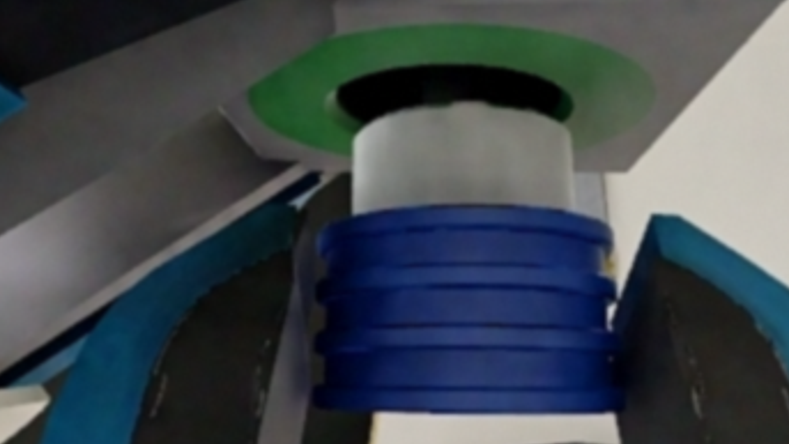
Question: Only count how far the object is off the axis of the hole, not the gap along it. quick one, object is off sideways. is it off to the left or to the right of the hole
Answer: to the right
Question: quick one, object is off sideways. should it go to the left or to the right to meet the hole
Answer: to the left
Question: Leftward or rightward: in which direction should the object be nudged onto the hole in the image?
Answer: Leftward
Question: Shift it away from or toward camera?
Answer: Toward
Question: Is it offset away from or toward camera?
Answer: Away
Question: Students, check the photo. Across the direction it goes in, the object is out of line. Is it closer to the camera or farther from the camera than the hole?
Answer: Farther
